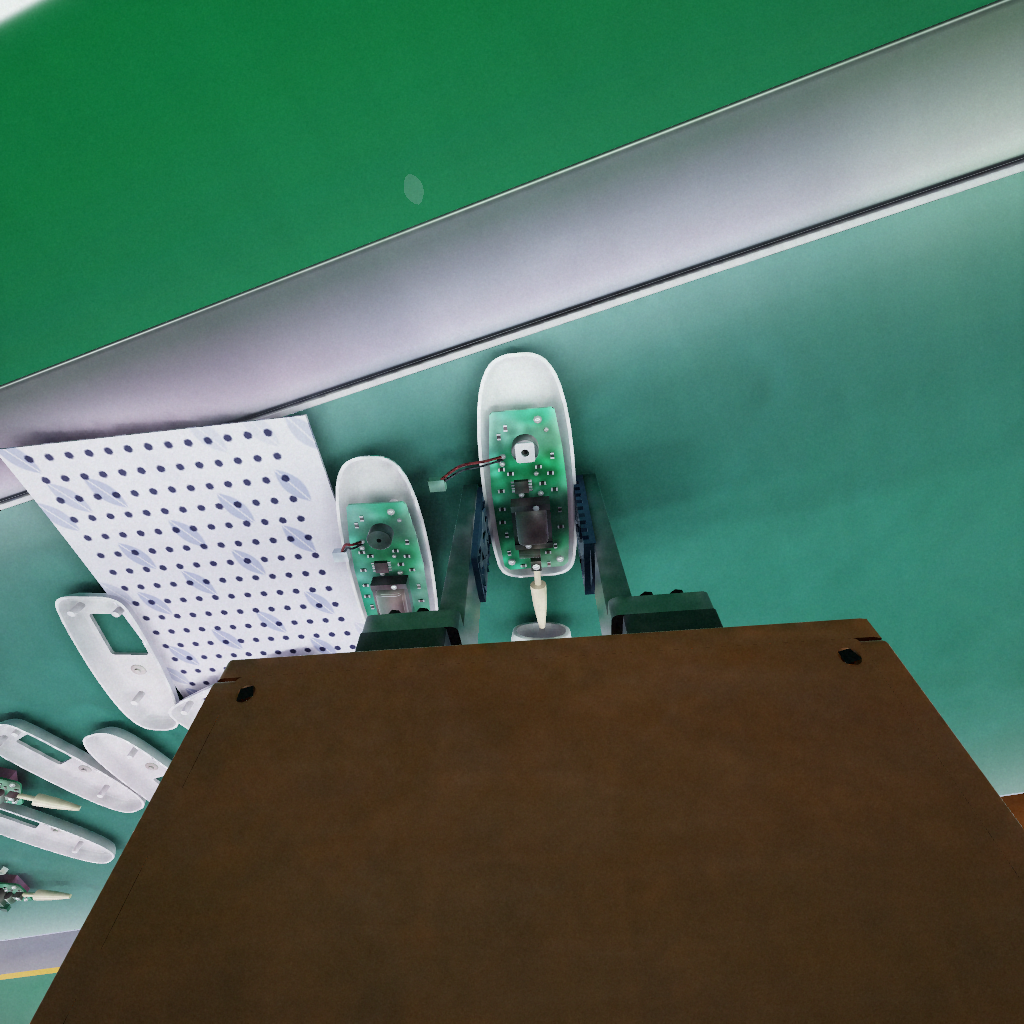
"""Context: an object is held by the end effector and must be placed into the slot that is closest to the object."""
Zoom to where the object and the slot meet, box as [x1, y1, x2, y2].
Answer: [490, 560, 590, 660]
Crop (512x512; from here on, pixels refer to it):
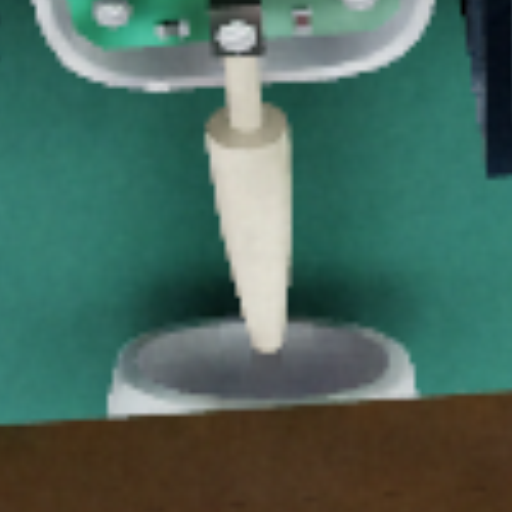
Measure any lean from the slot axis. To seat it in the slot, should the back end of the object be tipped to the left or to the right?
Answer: right
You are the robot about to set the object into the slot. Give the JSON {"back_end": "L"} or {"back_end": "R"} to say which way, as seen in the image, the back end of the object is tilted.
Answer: {"back_end": "L"}
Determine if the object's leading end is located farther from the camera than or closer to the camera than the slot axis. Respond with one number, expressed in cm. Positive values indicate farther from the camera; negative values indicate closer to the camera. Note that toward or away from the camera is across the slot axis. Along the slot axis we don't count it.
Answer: 0.17
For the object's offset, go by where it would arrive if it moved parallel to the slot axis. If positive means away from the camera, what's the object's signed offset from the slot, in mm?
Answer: +1.7 mm
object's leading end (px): [267, 340]
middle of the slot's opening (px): [263, 360]
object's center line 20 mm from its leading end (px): [250, 166]
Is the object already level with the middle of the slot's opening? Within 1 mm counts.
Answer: yes
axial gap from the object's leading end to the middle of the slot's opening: 0.07 cm
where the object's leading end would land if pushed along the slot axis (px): [267, 346]
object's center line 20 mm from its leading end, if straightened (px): [269, 165]
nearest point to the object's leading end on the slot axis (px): [263, 354]
